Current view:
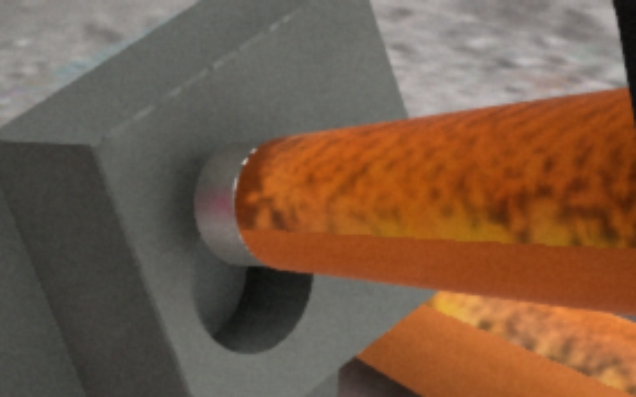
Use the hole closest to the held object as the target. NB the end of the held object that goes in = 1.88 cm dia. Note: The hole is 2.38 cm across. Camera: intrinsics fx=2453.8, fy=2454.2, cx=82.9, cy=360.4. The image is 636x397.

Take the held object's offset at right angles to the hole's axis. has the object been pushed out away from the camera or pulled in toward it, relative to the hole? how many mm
pulled in toward the camera, 9.3 mm
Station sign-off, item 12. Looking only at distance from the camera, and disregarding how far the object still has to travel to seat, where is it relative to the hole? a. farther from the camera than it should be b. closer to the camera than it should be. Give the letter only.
b
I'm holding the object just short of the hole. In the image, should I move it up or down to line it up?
down
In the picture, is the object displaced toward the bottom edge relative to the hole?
No
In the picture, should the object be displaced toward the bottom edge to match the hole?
Yes
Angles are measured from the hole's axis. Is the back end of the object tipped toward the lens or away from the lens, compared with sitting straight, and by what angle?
Toward the lens, 4°
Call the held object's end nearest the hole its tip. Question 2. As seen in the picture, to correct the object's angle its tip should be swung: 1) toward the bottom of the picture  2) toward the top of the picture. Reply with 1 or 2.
2
